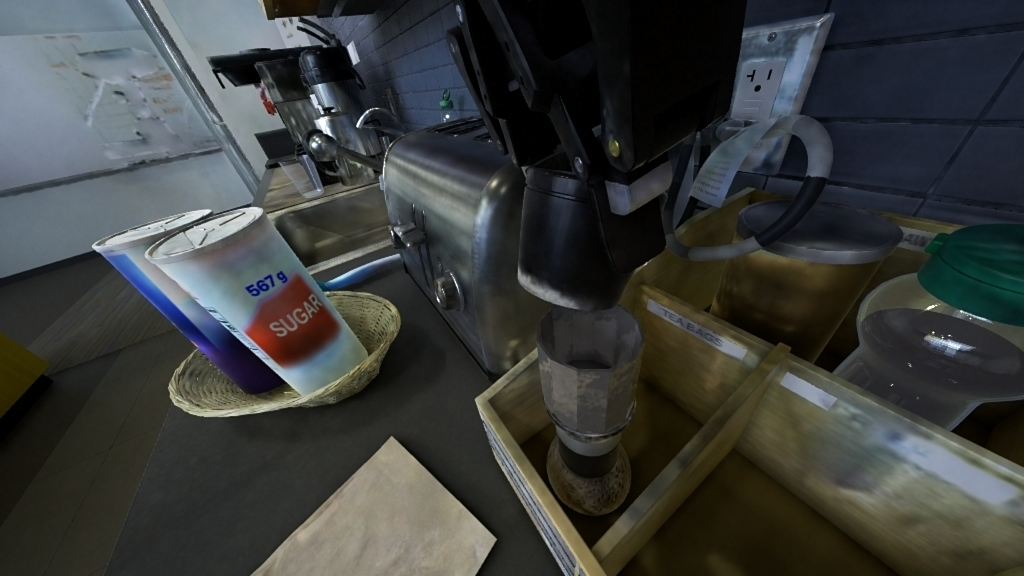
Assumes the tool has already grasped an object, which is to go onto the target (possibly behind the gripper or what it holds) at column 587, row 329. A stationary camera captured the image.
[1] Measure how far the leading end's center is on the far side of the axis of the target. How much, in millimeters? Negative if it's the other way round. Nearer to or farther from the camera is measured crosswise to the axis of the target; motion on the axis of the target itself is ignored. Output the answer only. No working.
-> 16.3
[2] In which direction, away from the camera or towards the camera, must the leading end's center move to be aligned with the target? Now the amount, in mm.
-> Towards, 16.3 mm
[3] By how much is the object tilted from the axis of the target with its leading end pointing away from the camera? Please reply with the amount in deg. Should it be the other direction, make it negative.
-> -16
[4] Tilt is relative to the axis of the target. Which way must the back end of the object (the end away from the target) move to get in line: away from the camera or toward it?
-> Toward it
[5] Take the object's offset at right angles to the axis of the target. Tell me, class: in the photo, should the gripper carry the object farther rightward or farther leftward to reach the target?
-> It should carry it farther rightward.
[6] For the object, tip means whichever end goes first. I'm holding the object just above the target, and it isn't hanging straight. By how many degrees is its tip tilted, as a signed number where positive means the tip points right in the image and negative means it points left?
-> -16°
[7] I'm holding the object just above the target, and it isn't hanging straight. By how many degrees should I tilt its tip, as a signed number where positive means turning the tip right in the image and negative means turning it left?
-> 16°
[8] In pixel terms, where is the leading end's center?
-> [567, 287]
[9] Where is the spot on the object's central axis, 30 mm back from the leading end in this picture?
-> [583, 228]
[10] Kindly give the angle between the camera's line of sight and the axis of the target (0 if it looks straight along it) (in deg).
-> 46°
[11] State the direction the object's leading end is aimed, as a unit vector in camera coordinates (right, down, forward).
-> [-0.18, 0.91, 0.38]
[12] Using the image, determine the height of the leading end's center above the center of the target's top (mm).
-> 12.5 mm
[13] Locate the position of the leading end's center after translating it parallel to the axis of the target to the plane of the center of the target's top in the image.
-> [567, 307]
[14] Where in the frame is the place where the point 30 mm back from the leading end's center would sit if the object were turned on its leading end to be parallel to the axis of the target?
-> [565, 232]
